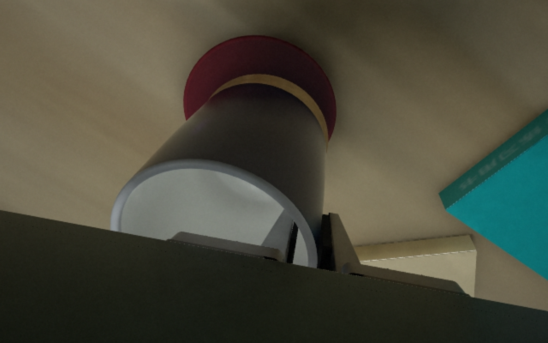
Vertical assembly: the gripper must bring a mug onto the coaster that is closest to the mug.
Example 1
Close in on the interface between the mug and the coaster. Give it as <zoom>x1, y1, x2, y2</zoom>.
<zoom>100, 0, 420, 320</zoom>
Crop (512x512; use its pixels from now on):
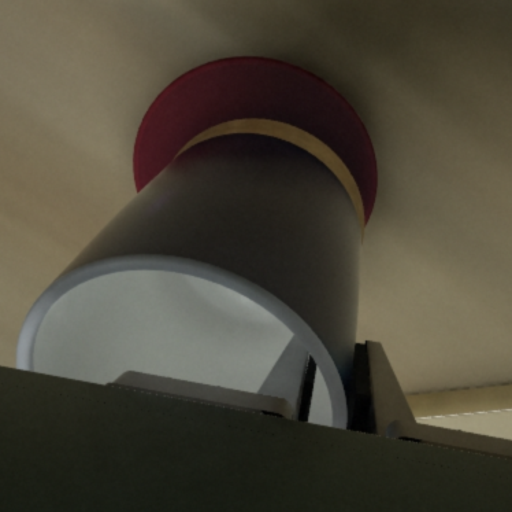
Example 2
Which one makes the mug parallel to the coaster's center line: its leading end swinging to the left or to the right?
Left
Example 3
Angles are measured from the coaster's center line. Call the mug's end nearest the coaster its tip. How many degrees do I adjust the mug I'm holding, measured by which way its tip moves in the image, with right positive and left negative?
-5°
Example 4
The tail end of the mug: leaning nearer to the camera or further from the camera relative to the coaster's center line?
Nearer
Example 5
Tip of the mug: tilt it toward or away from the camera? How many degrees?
Toward, 3°
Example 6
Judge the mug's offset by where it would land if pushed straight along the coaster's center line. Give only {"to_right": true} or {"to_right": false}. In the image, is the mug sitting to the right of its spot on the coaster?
{"to_right": true}
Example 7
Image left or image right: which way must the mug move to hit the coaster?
Image left
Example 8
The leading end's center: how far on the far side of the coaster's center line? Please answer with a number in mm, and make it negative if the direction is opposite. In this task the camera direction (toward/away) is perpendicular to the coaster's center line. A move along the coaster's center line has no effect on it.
+10.9
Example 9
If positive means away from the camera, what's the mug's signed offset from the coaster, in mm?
+10.9 mm
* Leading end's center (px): (260, 221)
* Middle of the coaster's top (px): (253, 184)
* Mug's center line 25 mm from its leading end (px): (246, 252)
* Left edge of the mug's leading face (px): (161, 190)
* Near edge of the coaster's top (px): (284, 62)
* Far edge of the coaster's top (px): (228, 280)
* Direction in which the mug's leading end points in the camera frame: [0.17, -0.49, 0.85]
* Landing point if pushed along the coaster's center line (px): (262, 213)
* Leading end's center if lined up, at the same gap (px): (251, 191)
